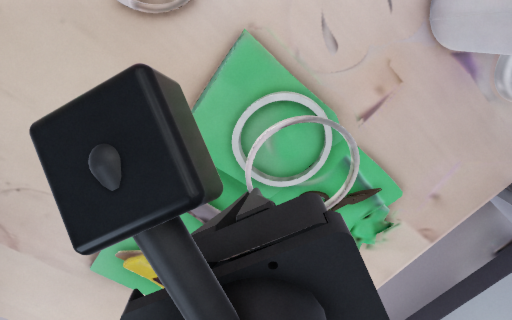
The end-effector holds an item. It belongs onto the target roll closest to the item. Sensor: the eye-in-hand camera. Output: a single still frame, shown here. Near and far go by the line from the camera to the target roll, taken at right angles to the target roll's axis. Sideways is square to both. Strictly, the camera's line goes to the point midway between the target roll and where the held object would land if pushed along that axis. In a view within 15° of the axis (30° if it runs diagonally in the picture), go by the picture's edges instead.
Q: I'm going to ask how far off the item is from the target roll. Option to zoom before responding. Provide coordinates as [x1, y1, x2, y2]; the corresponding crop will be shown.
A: [190, 40, 400, 250]
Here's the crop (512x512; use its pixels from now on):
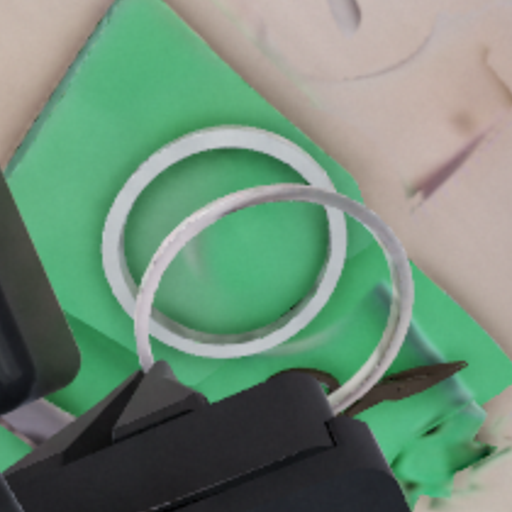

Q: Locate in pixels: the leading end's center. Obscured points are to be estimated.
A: [269, 318]

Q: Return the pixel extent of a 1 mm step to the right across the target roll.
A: 2.8

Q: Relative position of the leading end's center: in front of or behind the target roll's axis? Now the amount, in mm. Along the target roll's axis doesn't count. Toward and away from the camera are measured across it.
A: Behind, 9.6 mm

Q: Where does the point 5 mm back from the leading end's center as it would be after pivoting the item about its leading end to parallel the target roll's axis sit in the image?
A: [273, 326]

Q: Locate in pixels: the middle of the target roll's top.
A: [225, 253]

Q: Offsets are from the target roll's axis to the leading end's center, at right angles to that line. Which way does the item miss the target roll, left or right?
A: right

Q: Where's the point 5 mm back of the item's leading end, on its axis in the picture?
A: [273, 326]

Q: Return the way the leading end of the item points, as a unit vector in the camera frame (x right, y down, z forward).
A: [-0.05, -0.42, 0.90]

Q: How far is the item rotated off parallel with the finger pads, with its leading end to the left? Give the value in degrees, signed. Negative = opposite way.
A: 2
